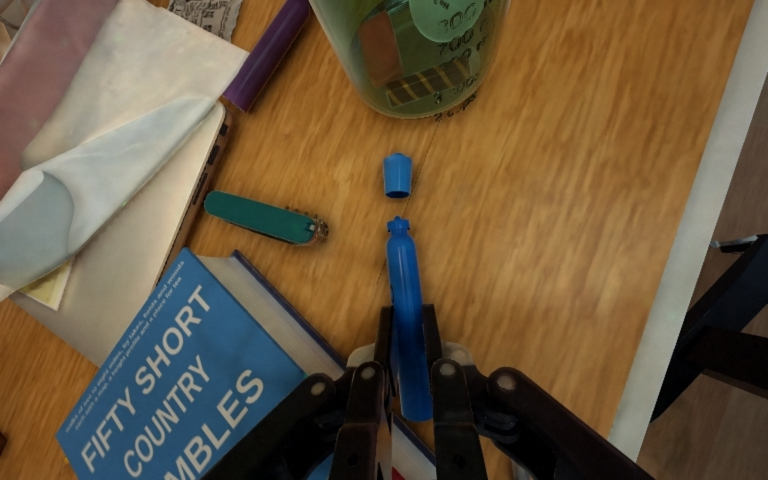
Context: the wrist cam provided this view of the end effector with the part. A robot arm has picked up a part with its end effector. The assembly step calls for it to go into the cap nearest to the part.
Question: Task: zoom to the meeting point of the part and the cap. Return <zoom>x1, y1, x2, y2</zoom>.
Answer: <zoom>320, 150, 460, 290</zoom>
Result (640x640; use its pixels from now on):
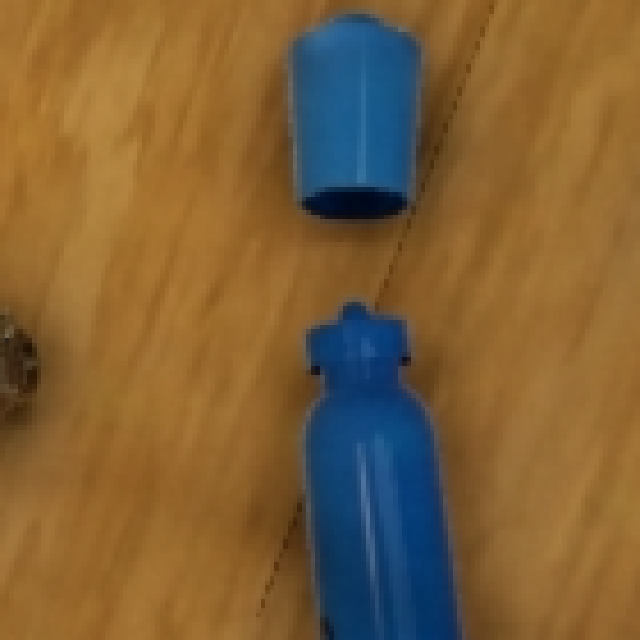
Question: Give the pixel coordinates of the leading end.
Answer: (352, 300)
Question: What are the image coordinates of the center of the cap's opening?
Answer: (354, 204)
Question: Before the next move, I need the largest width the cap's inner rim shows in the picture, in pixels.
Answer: 106 px
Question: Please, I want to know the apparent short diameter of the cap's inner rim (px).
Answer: 32 px
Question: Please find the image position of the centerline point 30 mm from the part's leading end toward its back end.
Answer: (380, 541)
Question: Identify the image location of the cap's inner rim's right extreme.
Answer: (407, 204)
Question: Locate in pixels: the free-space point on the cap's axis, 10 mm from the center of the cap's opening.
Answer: (353, 278)
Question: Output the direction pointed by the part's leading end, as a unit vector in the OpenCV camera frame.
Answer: [-0.11, -0.99, 0.11]
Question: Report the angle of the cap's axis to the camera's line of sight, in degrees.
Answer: 72 degrees
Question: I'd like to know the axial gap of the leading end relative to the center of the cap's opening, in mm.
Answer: 14.8 mm
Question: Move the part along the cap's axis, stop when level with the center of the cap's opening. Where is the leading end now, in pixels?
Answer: (353, 186)
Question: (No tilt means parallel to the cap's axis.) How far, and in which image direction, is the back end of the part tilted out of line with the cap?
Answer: 7° to the right
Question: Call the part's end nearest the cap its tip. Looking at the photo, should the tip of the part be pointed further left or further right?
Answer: It should be pointed further right.
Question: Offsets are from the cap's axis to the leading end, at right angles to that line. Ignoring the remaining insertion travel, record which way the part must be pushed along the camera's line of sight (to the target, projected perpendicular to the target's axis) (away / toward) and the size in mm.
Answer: Away, 7.7 mm
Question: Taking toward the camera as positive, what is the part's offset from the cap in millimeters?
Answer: 7.7 mm
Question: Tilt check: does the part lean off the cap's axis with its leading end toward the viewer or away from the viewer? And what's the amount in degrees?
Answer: toward, 1 degree
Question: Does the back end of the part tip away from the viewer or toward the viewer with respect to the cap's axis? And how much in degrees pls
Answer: away, 1 degree
